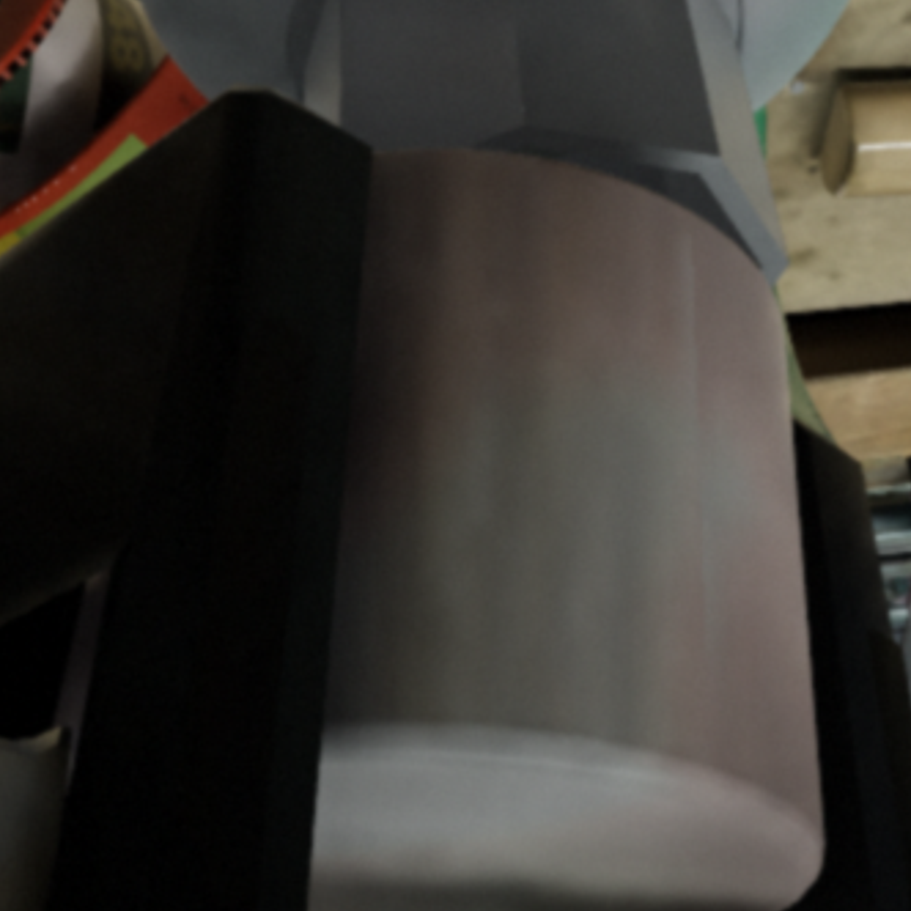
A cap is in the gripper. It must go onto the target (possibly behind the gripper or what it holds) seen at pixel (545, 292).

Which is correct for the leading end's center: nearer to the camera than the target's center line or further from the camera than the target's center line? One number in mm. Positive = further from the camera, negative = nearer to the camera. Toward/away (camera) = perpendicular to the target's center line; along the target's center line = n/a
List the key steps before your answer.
Leading end at (467, 341), target at (545, 292)
Gap along the axis ≈ 4.4 mm
Pushed straight on, it lands at (462, 273)
Its miss has a component of 26.9 px nearer to the camera
Scale that way ≈ 11.04 px/mm
Offset = 26.9 / 11.04 = 2.4 mm
Answer: -2.4

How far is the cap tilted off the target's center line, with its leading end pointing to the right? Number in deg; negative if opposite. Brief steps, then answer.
Leading end at (467, 341)
20 mm back along its center line: (437, 737)
If it were straight, that would be at (493, 728)
The difference has a component of 58.2 px to the left
At about 23.29 px/mm, that's 58.2 / 23.29 = 2.5 mm
Its tail end leans asin(2.5 / 20) = 7° that way, so its leading end points to the right
Answer: 7

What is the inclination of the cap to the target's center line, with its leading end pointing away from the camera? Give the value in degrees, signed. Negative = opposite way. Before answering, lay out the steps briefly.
If it were straight, the cap would be seen about 55° from end-on
It's seen about 58° from end-on
Its tail end leans 58 - 55 = 3° further from the camera, so its leading end points nearer to the camera
Answer: -3

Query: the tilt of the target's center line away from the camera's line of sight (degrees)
54 degrees

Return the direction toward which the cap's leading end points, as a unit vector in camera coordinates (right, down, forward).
[0.04, -0.78, 0.63]

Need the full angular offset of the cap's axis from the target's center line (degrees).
8 degrees
